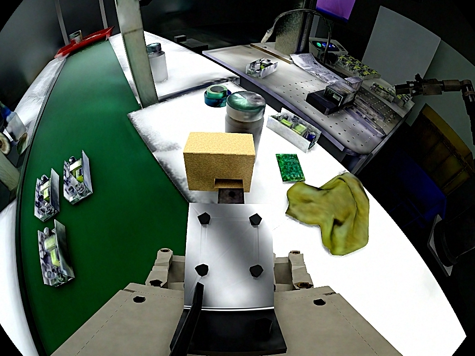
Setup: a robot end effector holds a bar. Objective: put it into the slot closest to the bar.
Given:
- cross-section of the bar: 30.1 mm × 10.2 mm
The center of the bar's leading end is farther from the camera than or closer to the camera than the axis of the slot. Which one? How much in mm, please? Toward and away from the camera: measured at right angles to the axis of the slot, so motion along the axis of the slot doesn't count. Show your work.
Leading end at (231, 191), slot at (228, 183)
Gap along the axis ≈ 4.3 mm
Pushed straight in, it lands at (231, 188)
Its miss has a component of 4.7 px farther from the camera
Scale that way ≈ 0.57 px/mm
Offset = 4.7 / 0.57 = 8.2 mm
Final answer: Farther, 8.2 mm
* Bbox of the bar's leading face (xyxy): [218, 187, 243, 193]
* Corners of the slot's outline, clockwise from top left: (214, 178), (244, 179), (243, 188), (214, 187)
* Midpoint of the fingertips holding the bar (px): (230, 247)
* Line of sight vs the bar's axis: 47°
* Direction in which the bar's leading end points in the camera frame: [-0.02, -0.68, 0.73]
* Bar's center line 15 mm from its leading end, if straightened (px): (231, 200)
